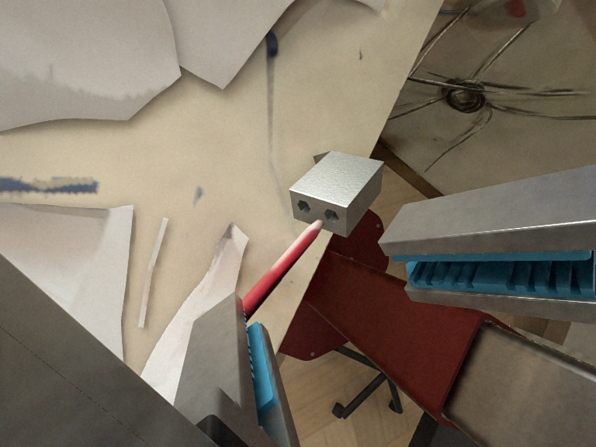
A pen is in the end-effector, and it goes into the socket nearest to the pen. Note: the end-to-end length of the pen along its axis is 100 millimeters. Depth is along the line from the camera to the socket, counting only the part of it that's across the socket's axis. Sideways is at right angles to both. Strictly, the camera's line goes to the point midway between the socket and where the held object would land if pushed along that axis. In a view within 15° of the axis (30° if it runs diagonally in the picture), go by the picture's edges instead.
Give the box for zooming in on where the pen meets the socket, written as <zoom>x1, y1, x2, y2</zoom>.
<zoom>260, 180, 360, 280</zoom>
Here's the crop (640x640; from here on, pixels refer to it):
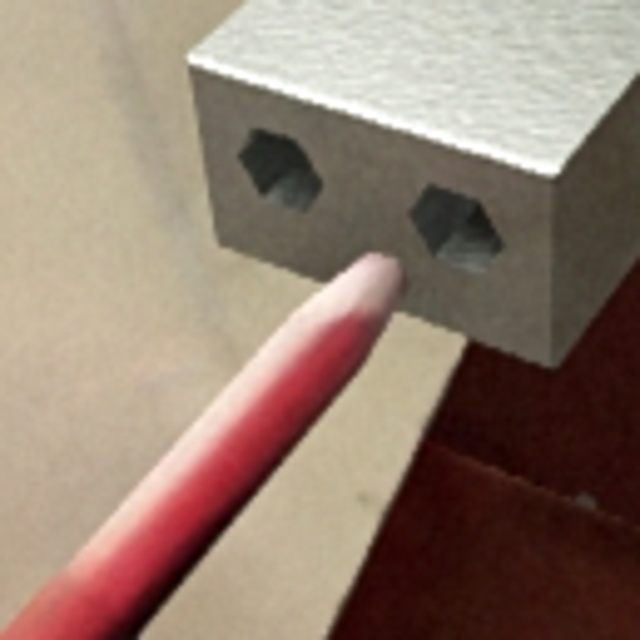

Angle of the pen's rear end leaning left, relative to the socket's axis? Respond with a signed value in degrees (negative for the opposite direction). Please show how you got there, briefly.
Leading end at x=399, y=259
50 mm back along its center line: x=99, y=607
If it were straight, that would be at x=96, y=608
The difference has a component of 1.7 px right
At about 11.86 px/mm, that's 1.7 / 11.86 = 0.1 mm
Its rear end leans asin(0.1 / 50) = 0° that way
Answer: 0

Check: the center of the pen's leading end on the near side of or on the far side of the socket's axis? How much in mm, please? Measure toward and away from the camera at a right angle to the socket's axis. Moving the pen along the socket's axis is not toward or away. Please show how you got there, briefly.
Leading end at x=399, y=259, socket at x=455, y=229
Gap along the axis ≈ 2.1 mm
Pushed straight in, it lands at x=410, y=247
Its miss has a component of 42.5 px to the far side
Scale that way ≈ 6.46 px/mm
Offset = 42.5 / 6.46 = 6.6 mm
Answer: 6.6 mm to the far side

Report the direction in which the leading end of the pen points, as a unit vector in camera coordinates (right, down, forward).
[0.56, -0.59, 0.58]

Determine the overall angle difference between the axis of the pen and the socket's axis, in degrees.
1
